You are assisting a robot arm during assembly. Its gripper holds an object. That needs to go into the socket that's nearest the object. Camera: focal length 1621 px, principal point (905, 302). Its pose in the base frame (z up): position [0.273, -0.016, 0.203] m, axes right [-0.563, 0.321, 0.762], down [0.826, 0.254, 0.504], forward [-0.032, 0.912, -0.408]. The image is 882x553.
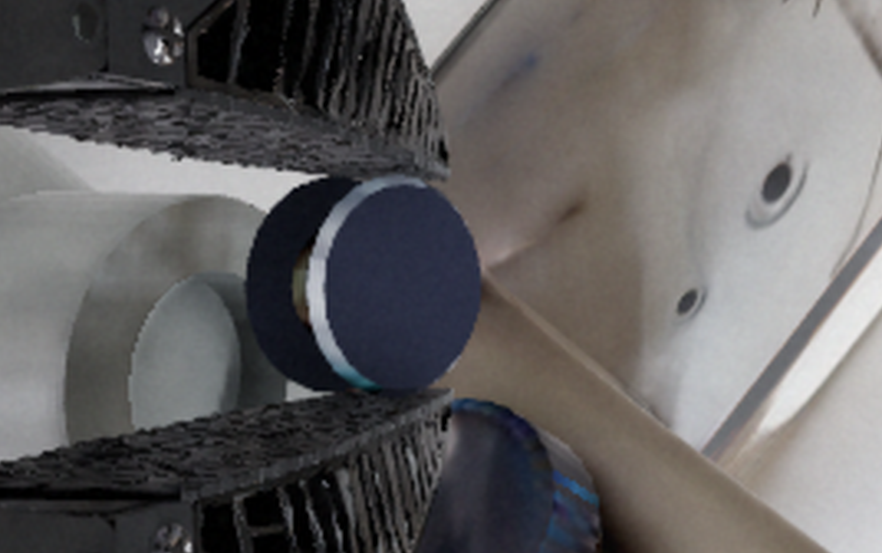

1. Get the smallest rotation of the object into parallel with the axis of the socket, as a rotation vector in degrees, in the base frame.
[-10, -3, -5]
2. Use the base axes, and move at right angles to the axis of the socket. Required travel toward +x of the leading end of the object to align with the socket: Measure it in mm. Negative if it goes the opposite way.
10.0
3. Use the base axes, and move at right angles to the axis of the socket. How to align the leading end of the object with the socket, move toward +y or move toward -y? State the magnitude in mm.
+y, 5.0 mm
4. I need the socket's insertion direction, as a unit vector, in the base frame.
[0.49, 0.00, -0.87]
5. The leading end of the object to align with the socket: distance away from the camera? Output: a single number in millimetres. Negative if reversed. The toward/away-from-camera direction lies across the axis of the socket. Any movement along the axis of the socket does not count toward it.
2.6
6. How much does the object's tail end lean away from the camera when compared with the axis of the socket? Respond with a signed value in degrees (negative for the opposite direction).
-11
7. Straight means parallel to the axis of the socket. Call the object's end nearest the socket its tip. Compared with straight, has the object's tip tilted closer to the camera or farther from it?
Farther from the camera.
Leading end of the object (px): (329, 284)
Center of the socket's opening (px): (213, 379)
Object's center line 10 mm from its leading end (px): (387, 286)
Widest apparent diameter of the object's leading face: 216 px
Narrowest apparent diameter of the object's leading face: 174 px
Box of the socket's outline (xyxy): [128, 269, 289, 488]
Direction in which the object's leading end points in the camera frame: [-0.85, -0.03, 0.52]
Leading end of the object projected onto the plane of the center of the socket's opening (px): (205, 279)
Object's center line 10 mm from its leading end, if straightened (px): (399, 287)
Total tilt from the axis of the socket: 11 degrees
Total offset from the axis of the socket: 12.5 mm
